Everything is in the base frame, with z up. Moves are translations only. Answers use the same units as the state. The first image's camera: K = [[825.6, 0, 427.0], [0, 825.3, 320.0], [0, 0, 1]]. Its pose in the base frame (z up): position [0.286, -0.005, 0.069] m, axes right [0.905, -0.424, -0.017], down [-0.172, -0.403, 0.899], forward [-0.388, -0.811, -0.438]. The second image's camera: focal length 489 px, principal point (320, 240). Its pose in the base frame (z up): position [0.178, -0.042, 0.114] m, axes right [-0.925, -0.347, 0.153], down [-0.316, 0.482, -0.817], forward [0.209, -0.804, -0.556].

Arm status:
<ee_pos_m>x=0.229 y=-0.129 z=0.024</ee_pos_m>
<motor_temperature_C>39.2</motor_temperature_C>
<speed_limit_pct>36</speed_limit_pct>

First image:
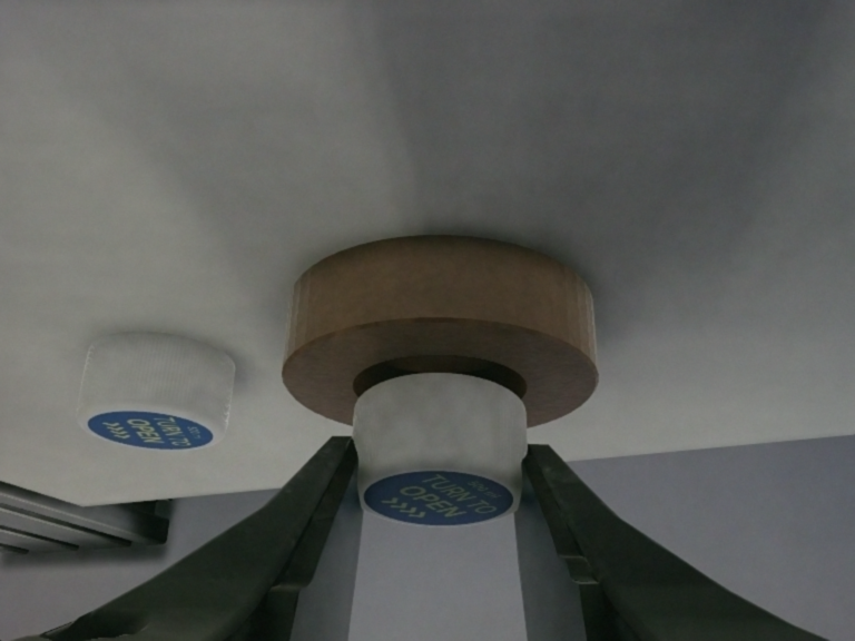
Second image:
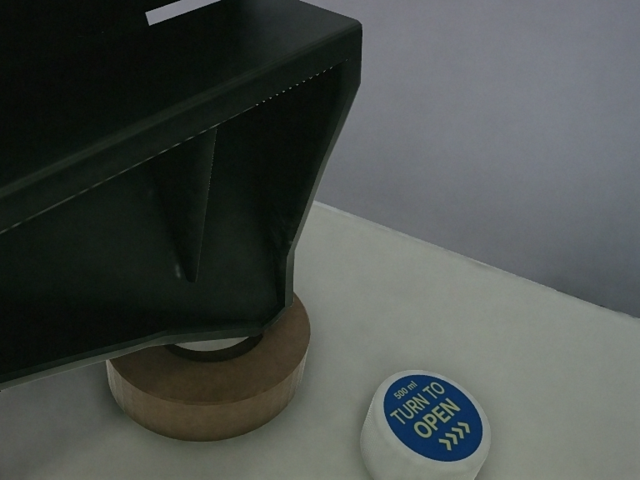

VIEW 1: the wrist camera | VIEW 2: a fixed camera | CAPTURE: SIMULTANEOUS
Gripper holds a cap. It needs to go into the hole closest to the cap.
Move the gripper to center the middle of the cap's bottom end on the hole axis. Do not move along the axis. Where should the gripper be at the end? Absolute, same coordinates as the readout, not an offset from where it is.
x=0.229 y=-0.129 z=0.024
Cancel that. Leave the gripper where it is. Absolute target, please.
x=0.229 y=-0.129 z=0.024
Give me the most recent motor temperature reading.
39.2 C
